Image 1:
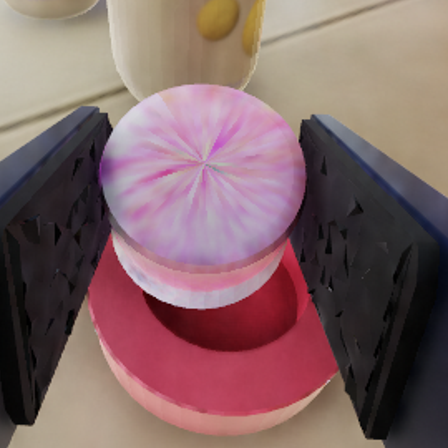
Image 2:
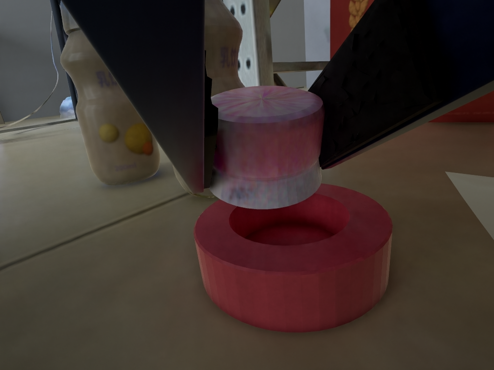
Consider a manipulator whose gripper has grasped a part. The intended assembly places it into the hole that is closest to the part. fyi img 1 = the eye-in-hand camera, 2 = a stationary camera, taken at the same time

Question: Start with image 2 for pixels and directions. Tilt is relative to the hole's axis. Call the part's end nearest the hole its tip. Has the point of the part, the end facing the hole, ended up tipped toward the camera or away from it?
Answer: Away from it
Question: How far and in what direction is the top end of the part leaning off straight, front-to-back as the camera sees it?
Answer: 13.7° toward the camera
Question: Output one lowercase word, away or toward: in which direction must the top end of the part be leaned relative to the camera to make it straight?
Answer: away
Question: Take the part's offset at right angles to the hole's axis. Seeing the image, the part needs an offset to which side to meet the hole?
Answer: The right
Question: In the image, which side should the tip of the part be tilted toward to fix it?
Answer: Right
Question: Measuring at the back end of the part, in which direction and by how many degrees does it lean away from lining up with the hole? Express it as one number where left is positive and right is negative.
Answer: -4.2°
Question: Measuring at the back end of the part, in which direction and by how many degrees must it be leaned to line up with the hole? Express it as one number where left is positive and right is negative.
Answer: +4.2°
